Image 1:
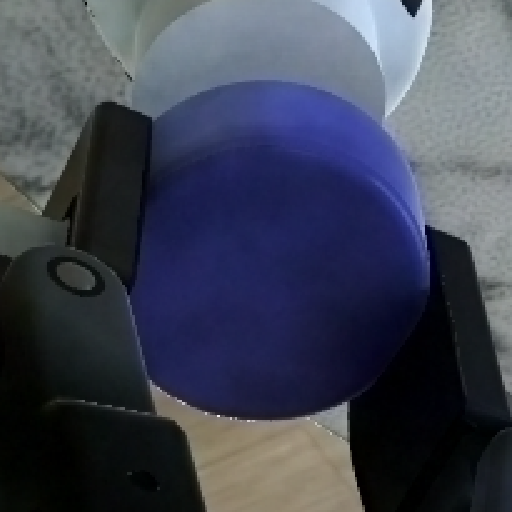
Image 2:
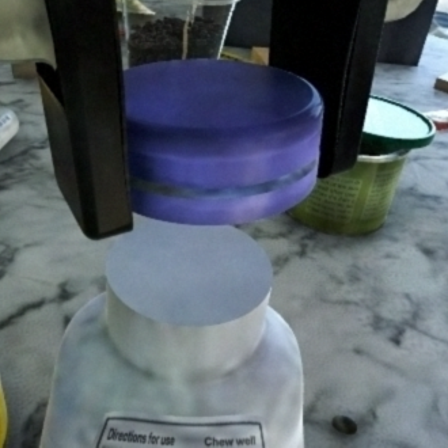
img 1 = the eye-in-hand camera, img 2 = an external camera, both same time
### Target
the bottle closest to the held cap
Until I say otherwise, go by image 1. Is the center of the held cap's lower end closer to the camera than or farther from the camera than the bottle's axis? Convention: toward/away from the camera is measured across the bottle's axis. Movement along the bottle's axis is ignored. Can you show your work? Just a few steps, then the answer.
Image 1: leading end at (262, 223), bottle at (258, 107)
Image 2: leading end at (206, 168), bottle at (190, 263)
Let g be the gap along the axis, d the offset away from image 1's camera, and s the offset to the right in image 1
s ≈ -0.5 mm
In image 1 it looks 14.6 mm out along the axis: 0.54 g + 0.84 d = 14.6
In image 2 it looks 17.5 mm out along the axis: 0.76 g - 0.34 d + 0.55 s = 17.5
Solving: g = 24.2 mm, d = 1.8 mm
So: Farther

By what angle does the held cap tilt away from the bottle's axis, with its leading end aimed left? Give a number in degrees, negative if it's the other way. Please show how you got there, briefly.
Leading end at (262, 223)
10 mm back along its center line: (265, 266)
If it were straight, that would be at (266, 274)
The difference has a component of 0.5 px left
At about 8.4 px/mm, that's 0.5 / 8.4 = 0.1 mm
Its back end leans asin(0.1 / 10) = 1° that way, so its leading end points right
So: -1

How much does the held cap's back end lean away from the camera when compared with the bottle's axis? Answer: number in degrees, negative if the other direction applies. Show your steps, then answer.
If it were straight, the held cap would be seen about 37° from end-on
It's seen about 31° from end-on
Its back end leans 37 - 31 = 6° closer to the camera, so its leading end points farther from the camera
So: -6
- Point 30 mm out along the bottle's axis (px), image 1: (267, 240)
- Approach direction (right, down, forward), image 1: [-0.01, -0.55, 0.84]
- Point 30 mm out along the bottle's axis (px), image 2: (202, 135)
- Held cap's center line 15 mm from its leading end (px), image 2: (206, 88)
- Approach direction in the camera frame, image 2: [-0.11, 0.83, 0.55]
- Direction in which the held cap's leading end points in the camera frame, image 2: [-0.02, 0.86, 0.51]
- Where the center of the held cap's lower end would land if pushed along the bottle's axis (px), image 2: (196, 268)
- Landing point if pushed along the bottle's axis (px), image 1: (256, 118)
